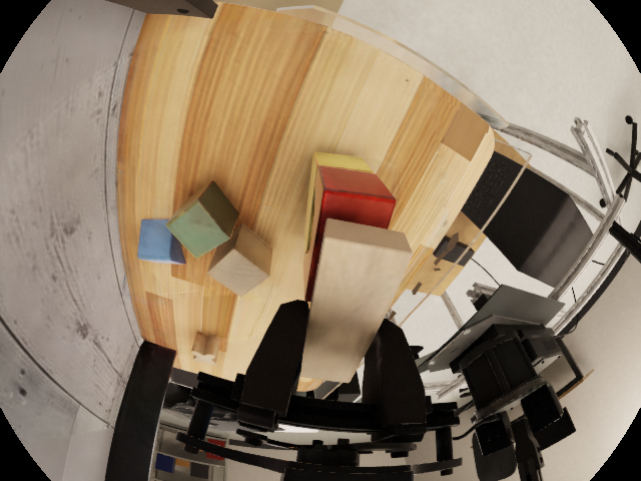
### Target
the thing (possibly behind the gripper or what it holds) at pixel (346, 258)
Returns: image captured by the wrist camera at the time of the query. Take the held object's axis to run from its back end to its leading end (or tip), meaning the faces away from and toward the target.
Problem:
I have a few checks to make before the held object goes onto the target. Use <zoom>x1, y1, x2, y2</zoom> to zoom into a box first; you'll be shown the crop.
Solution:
<zoom>240, 130, 560, 450</zoom>
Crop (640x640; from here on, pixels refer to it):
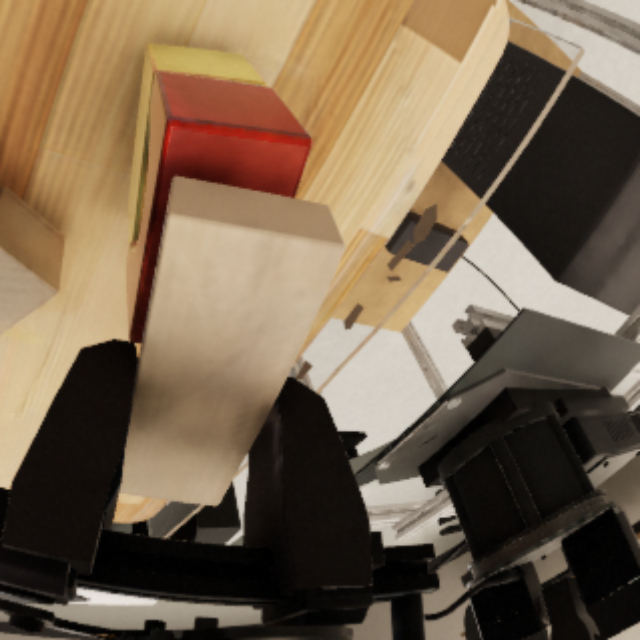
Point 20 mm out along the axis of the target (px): [229, 322]
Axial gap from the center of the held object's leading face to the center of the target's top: 11.5 mm
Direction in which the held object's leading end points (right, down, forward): [0.09, -0.51, 0.85]
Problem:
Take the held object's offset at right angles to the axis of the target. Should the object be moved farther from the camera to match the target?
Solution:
No
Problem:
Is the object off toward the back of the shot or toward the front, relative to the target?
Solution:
Toward the back
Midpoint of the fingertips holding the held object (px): [199, 386]
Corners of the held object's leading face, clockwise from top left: [173, 173], [329, 203], [218, 465], [120, 451]
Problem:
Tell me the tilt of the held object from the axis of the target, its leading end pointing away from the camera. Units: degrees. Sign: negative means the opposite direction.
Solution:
6
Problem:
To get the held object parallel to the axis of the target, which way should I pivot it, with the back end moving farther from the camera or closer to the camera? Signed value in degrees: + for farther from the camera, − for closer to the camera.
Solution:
6
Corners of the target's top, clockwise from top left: [167, 118], [317, 139], [241, 349], [127, 345]
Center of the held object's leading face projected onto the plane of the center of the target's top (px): [196, 324]
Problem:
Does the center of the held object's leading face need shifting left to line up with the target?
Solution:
No
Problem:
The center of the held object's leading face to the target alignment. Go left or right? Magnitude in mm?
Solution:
Right, 6.9 mm
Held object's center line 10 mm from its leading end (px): [201, 394]
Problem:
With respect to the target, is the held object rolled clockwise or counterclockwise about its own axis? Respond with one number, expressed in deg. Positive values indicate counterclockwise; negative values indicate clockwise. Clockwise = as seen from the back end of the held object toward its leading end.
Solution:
0
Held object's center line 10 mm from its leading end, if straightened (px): [209, 395]
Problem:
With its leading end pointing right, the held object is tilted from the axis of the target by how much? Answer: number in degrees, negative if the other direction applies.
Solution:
9
